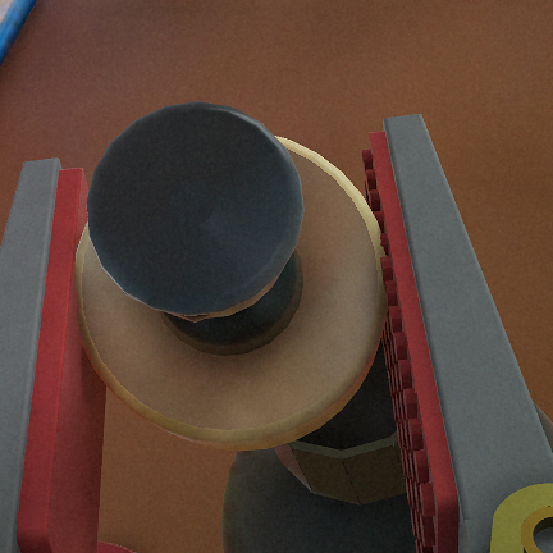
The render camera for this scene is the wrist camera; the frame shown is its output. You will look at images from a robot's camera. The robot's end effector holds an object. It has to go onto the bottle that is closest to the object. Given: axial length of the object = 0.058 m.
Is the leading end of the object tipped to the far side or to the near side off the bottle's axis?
Far side

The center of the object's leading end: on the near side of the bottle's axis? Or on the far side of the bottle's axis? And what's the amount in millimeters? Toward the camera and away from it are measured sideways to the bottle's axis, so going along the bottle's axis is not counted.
Near side, 7 mm

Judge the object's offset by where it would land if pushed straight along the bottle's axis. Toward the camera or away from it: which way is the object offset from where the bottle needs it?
Toward

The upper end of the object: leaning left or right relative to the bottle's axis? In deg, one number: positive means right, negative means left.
1.5

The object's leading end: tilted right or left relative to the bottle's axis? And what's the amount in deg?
Left, 1.5°

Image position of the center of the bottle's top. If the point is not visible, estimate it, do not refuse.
(343, 367)

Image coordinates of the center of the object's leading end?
(240, 311)

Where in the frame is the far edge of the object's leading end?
(192, 186)

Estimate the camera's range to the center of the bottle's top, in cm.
19.1 cm

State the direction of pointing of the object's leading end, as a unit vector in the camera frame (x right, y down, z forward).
[0.14, 0.19, 0.97]

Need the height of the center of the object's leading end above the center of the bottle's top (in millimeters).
36 mm

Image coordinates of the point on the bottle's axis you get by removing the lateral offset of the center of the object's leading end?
(298, 243)

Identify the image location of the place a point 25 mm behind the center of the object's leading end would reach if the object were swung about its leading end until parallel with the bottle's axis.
(189, 200)

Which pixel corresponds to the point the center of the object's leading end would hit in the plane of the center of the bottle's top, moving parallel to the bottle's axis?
(295, 427)

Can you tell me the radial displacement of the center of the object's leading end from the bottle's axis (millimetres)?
13 mm
